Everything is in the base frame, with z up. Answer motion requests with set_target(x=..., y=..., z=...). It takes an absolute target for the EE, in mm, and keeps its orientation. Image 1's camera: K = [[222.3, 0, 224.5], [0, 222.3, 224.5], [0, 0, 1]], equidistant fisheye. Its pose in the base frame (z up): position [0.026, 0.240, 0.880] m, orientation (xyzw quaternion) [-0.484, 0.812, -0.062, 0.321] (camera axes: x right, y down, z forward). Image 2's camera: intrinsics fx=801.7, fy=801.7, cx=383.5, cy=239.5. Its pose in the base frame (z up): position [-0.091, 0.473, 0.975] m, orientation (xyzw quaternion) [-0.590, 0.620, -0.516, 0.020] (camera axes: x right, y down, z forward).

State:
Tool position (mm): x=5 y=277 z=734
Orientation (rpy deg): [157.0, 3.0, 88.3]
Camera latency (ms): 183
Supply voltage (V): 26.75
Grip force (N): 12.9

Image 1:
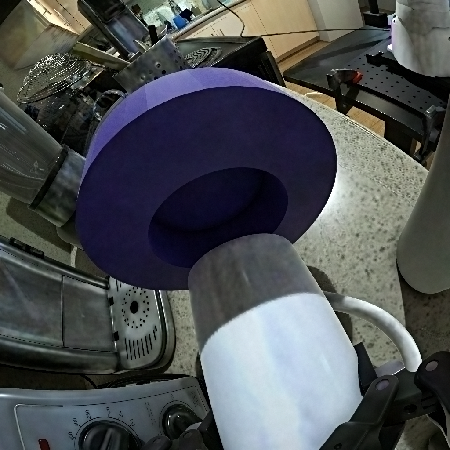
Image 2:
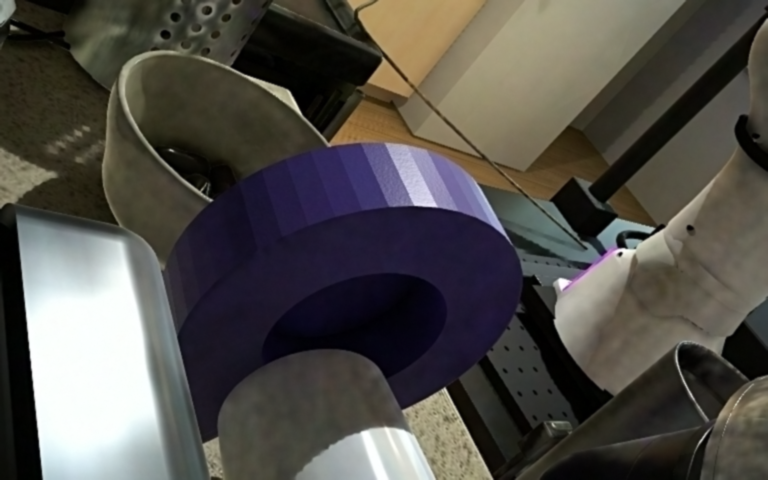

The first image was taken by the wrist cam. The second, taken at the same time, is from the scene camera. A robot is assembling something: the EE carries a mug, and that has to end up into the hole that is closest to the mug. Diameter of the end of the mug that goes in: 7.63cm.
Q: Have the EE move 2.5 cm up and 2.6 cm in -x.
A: set_target(x=-21, y=277, z=759)
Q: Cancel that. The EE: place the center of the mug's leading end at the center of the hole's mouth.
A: set_target(x=14, y=269, z=768)
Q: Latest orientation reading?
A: [157.0, 3.0, 88.3]
